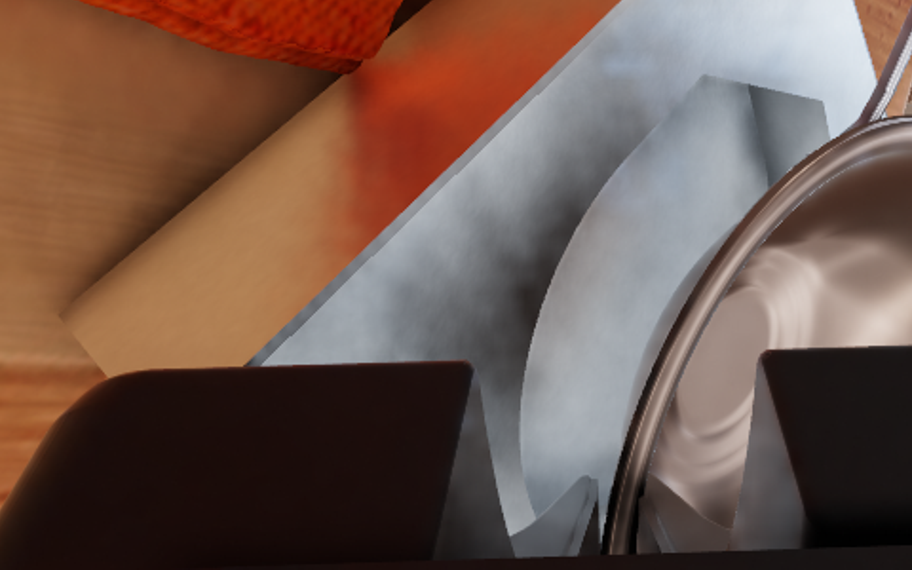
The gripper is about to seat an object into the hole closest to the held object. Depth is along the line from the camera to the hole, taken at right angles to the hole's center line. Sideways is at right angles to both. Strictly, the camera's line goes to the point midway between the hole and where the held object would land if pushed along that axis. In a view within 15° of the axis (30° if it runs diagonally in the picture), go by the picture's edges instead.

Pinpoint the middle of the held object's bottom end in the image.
(720, 360)

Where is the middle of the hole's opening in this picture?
(706, 324)

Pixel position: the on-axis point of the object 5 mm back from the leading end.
(741, 372)

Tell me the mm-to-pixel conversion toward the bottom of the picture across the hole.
5.8

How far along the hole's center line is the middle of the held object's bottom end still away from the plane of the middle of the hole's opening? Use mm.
3.4 mm

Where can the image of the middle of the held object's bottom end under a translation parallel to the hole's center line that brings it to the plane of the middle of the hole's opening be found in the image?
(706, 352)

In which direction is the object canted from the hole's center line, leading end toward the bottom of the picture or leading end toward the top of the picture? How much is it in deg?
up, 1 degree

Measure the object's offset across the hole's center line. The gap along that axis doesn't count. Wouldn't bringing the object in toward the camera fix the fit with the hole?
Yes

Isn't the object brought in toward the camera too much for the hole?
No

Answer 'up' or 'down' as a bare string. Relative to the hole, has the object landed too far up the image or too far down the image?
down

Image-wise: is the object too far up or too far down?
Too far down

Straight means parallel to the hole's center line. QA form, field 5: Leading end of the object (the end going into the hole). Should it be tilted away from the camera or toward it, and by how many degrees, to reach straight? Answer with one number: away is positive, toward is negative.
-4°

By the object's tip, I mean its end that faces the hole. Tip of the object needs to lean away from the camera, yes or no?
No
